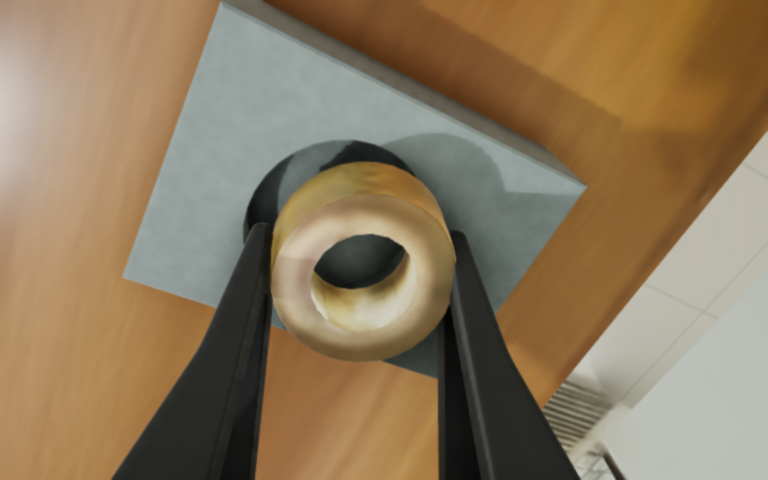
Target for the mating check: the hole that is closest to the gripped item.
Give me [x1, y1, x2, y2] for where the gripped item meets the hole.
[130, 50, 560, 480]
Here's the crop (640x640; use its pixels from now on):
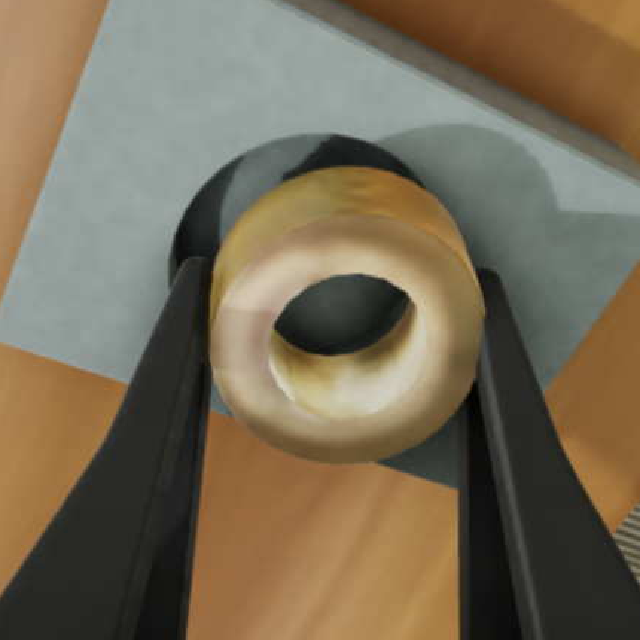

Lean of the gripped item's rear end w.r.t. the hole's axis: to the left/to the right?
left

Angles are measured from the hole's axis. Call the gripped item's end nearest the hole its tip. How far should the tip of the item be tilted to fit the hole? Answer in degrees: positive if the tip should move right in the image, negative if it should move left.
-4°

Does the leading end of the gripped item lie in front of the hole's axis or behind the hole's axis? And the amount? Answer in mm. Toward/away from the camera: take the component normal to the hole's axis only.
behind, 3.3 mm

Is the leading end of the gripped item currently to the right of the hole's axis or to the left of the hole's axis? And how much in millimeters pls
right, 4.9 mm

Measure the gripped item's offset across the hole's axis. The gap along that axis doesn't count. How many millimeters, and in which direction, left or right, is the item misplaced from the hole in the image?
4.9 mm, right

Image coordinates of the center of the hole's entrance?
(305, 269)

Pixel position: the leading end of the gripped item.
(337, 292)

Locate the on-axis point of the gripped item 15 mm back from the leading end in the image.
(337, 340)

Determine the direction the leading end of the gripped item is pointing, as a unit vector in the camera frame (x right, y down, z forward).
[-0.04, -0.49, 0.87]

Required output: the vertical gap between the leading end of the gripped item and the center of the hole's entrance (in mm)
3.4 mm

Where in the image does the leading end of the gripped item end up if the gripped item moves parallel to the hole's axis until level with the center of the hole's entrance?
(336, 282)

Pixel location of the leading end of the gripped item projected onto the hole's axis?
(306, 278)
